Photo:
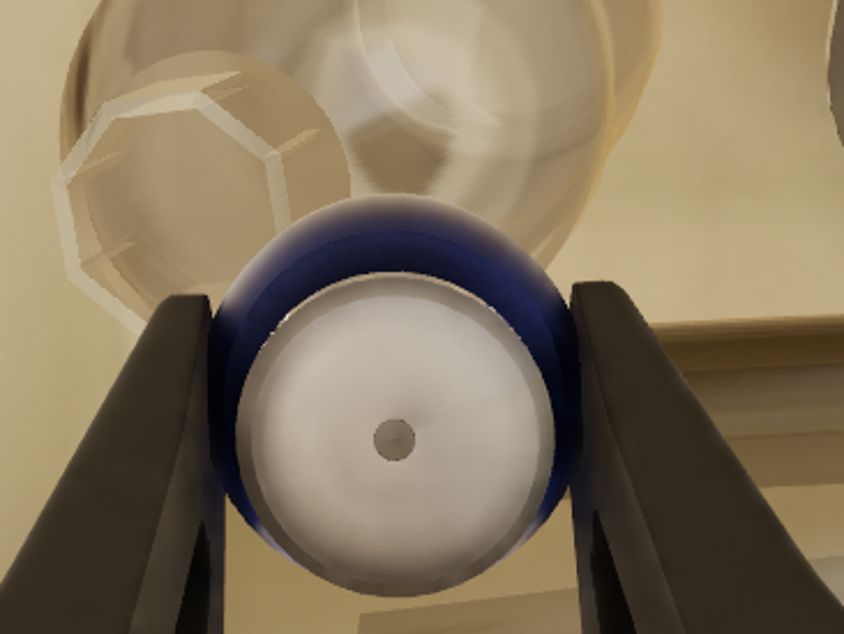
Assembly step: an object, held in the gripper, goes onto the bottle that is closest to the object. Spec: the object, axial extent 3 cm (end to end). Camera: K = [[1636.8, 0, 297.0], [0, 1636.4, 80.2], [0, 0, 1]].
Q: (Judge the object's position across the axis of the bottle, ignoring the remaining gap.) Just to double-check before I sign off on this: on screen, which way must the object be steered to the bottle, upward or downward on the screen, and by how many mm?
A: Upward, 9.6 mm
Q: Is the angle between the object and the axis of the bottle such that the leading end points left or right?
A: left
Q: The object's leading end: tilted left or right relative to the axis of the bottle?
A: left
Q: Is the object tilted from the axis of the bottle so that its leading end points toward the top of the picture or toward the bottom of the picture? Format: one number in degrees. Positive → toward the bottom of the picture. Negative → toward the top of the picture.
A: 10
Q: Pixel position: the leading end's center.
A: (392, 368)
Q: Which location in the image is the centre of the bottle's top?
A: (171, 217)
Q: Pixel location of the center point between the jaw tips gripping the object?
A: (390, 339)
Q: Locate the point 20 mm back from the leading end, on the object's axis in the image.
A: (393, 411)
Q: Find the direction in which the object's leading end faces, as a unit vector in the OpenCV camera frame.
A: [0.05, 0.04, 1.00]
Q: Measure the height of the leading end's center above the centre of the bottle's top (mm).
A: 4.0 mm
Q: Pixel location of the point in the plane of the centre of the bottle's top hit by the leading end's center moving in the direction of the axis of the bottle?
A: (402, 352)
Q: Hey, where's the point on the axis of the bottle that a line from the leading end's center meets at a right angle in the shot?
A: (154, 228)
